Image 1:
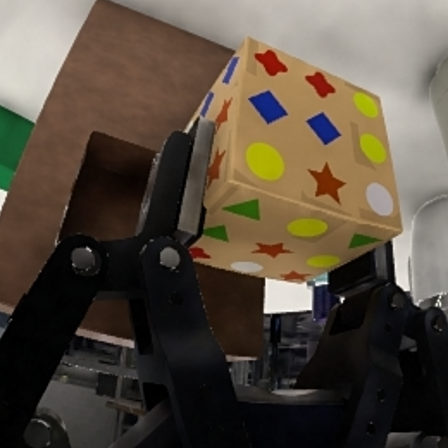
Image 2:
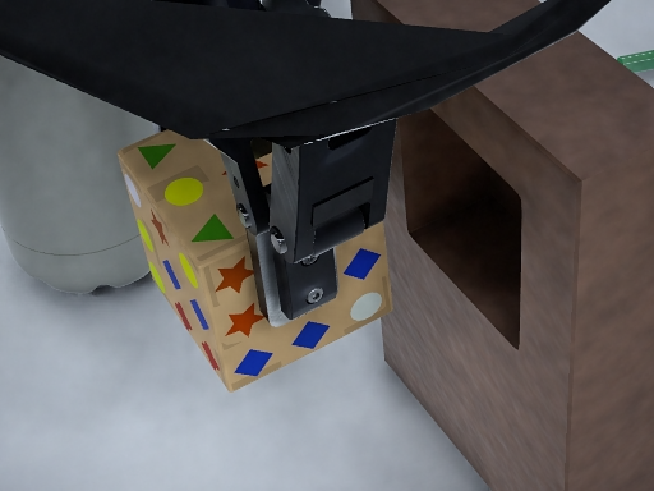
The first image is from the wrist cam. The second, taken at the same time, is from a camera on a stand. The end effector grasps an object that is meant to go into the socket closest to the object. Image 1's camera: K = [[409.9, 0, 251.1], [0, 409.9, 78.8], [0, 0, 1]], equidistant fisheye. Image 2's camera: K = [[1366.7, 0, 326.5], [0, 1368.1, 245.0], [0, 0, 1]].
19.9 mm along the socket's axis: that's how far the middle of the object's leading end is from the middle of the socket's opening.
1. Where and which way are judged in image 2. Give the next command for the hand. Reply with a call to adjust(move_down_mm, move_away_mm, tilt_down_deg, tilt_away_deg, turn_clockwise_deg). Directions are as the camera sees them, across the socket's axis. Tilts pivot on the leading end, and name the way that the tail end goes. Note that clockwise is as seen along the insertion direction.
adjust(19.1, -24.9, -1, -2, -2)

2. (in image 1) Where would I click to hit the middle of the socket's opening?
(144, 214)

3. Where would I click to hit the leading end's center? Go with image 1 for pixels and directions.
(239, 207)

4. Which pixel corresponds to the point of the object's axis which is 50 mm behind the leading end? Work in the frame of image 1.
(315, 137)

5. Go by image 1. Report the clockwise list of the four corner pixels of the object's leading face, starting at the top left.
(183, 129), (298, 169), (299, 285), (159, 254)

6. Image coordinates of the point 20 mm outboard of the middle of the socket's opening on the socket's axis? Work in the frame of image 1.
(158, 195)

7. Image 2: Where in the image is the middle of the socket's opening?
(458, 215)

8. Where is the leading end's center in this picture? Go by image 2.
(341, 193)

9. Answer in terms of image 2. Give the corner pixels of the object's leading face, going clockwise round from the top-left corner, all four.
(286, 75), (381, 178), (396, 311), (308, 206)

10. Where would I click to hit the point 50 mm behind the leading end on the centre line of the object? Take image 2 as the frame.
(186, 267)

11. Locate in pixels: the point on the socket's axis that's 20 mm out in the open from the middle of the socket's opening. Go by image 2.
(396, 244)

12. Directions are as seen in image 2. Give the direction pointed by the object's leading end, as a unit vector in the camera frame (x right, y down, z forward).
[0.87, -0.42, 0.27]

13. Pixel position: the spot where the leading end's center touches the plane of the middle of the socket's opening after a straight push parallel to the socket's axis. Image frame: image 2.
(400, 168)

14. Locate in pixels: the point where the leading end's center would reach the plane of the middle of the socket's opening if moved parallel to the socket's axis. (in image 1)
(218, 224)
